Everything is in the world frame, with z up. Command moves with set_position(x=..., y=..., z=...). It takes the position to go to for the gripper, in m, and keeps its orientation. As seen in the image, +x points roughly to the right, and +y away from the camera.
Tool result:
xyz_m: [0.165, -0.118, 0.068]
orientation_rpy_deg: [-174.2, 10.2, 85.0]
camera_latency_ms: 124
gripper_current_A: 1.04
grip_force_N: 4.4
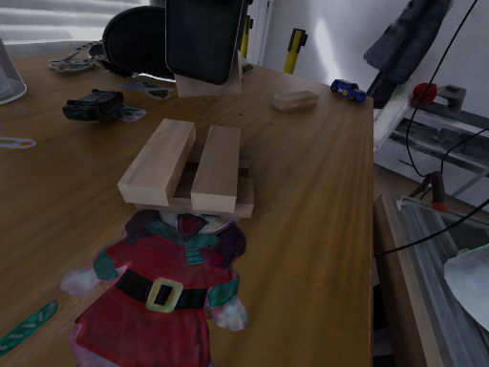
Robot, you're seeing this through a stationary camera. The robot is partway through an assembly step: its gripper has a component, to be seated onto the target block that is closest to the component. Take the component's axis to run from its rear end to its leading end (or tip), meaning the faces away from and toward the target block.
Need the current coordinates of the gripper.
[0.165, -0.118, 0.068]

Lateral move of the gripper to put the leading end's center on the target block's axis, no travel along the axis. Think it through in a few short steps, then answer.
Now at [0.165, -0.118, 0.068]
Move by [0.003, -0.010, 0.000]
x: 0.165 + 0.003 = 0.168
y: -0.118 - 0.010 = -0.128
z: 0.068 + 0.000 = 0.068
Answer: set_position(x=0.168, y=-0.128, z=0.068)

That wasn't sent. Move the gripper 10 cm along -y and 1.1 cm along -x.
set_position(x=0.154, y=-0.218, z=0.068)
